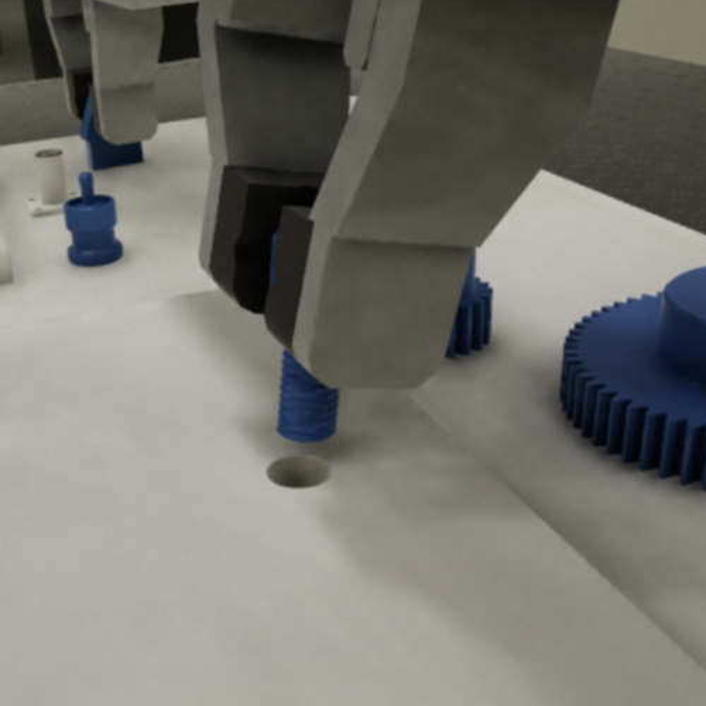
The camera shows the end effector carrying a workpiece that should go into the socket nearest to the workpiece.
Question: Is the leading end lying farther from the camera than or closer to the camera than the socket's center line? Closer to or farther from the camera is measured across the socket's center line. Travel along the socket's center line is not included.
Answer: farther

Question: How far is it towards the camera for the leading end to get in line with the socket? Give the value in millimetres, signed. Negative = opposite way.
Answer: +5.0

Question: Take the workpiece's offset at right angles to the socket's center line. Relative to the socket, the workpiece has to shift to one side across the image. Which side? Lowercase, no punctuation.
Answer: left

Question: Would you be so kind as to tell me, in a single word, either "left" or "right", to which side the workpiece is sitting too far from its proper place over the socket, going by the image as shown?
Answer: right

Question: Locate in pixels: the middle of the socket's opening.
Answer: (299, 470)

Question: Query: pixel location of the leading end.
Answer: (306, 429)

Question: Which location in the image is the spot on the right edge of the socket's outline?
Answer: (332, 469)

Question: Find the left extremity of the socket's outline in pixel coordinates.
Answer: (267, 471)

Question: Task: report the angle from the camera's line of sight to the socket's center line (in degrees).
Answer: 60°

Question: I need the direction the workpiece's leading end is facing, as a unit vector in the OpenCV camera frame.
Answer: [-0.02, 0.89, 0.45]

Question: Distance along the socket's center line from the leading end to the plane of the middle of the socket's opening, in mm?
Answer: 3.6 mm

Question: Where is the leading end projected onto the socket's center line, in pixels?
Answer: (298, 447)
